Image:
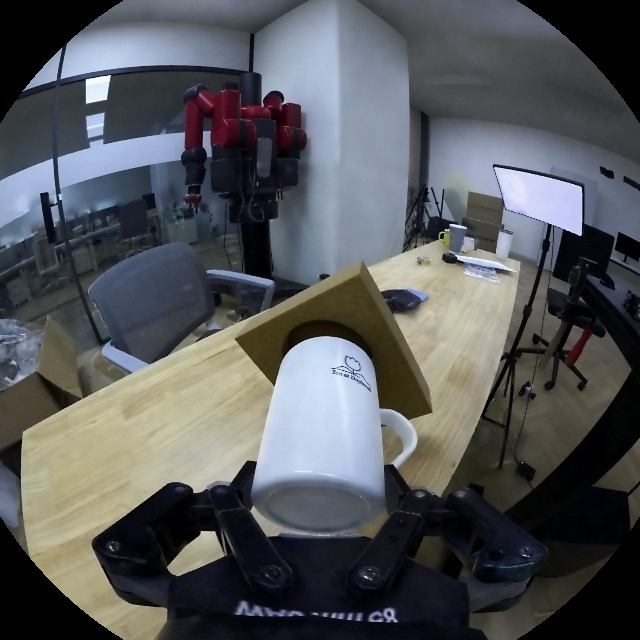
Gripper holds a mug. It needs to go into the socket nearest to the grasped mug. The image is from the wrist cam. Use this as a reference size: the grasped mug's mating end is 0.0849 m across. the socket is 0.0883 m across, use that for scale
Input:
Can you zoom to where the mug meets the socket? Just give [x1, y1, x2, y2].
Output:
[150, 230, 440, 520]
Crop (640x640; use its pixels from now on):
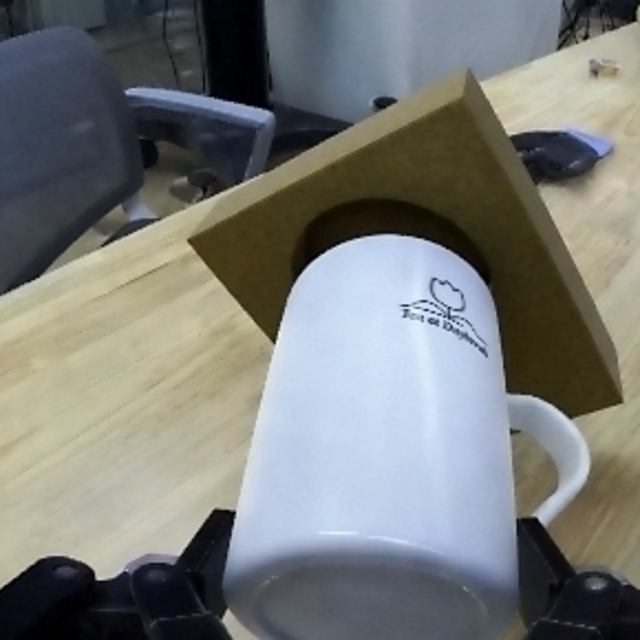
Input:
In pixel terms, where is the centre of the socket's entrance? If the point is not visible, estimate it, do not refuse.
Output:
[388, 286]
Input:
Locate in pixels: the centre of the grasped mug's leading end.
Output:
[390, 329]
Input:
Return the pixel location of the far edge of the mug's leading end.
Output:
[369, 407]
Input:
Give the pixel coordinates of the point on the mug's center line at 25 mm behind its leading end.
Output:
[388, 367]
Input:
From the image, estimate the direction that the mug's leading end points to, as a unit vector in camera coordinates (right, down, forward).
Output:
[0.06, -0.34, 0.94]
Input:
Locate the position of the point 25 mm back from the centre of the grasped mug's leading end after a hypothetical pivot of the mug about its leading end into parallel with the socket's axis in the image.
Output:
[377, 375]
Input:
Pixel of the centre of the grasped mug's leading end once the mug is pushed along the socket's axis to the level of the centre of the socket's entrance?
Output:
[400, 290]
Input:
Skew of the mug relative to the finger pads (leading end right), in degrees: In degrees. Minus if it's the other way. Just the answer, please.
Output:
3
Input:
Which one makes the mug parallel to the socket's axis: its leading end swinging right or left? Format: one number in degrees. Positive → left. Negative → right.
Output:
-6
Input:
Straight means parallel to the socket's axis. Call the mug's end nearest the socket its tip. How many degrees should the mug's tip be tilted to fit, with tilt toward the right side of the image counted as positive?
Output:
6°
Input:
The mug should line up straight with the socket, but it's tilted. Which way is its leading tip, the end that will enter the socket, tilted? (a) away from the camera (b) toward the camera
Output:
a
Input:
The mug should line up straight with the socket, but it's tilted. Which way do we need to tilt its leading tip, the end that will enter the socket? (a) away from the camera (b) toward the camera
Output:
b
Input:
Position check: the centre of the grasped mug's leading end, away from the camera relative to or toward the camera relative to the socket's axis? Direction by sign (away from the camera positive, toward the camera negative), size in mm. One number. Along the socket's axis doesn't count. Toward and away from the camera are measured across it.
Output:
1
